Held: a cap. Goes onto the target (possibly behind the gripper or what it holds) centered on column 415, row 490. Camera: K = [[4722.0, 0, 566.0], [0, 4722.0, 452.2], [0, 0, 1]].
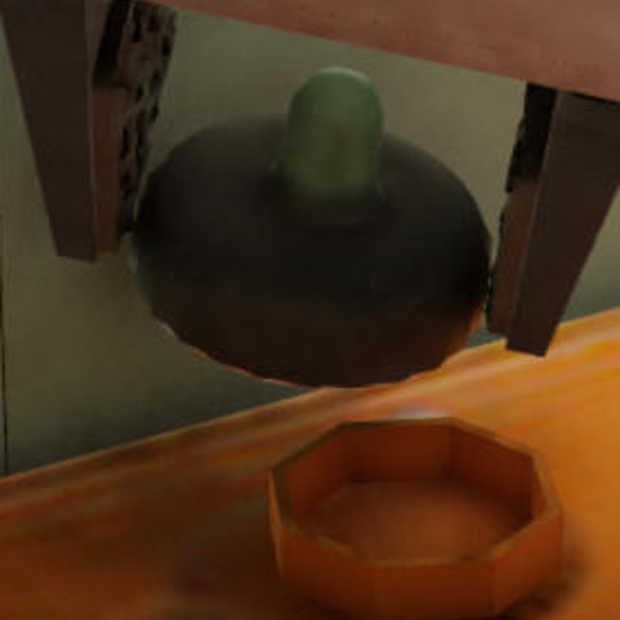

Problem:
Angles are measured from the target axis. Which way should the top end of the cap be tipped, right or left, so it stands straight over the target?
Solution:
It should be tipped left.
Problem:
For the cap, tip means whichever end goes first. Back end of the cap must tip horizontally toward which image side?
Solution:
Left
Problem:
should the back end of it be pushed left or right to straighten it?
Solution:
left
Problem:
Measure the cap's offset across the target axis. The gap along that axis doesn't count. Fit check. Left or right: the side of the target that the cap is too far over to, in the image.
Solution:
Left
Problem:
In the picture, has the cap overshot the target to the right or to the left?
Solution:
It has overshot to the left.
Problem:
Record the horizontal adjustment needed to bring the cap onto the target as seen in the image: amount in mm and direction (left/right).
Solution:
11 mm right
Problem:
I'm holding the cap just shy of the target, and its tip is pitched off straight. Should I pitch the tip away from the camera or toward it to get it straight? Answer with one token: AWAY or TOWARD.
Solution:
TOWARD
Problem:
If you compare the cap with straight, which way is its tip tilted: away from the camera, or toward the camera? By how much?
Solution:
Away from the camera, 6.0 degrees
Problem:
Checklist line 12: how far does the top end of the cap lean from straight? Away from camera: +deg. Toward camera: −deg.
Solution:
-6.0°
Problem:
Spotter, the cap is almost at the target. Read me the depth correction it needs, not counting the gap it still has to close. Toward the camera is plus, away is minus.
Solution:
+7 mm
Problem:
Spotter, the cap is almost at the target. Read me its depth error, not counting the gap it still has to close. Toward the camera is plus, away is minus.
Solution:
-7 mm
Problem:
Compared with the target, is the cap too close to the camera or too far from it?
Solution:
Too far
